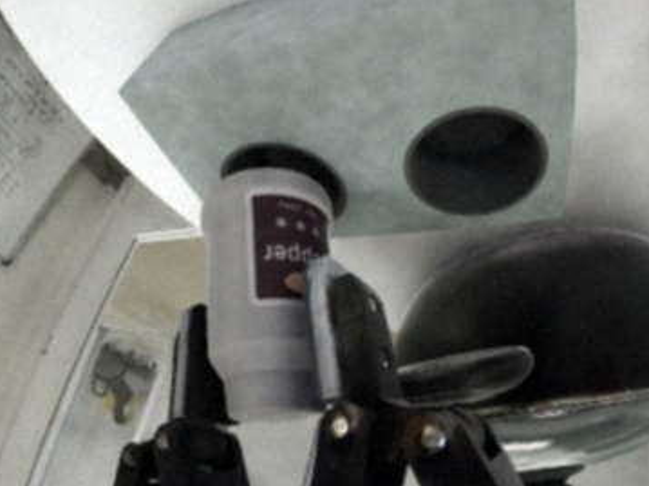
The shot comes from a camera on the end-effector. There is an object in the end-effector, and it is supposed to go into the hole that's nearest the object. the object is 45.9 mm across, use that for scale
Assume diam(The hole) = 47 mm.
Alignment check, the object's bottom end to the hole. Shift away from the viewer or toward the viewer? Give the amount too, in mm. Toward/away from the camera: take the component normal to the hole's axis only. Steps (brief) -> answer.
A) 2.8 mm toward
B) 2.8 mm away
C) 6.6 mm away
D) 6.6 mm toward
Leading end at [266, 211], hole at [282, 191]
Gap along the axis ≈ 15.9 mm
Pushed straight in, it lands at [277, 178]
Its miss has a component of 11.1 px toward the viewer
Scale that way ≈ 1.67 px/mm
Offset = 11.1 / 1.67 = 6.6 mm
=> C

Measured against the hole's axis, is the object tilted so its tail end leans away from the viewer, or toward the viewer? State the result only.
toward

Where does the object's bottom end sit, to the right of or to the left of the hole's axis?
left

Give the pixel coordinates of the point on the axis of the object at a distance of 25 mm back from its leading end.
[268, 274]

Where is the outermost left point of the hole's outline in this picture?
[224, 173]

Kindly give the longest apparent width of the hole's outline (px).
120

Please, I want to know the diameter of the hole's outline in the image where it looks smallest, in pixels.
76

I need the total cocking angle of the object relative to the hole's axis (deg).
16
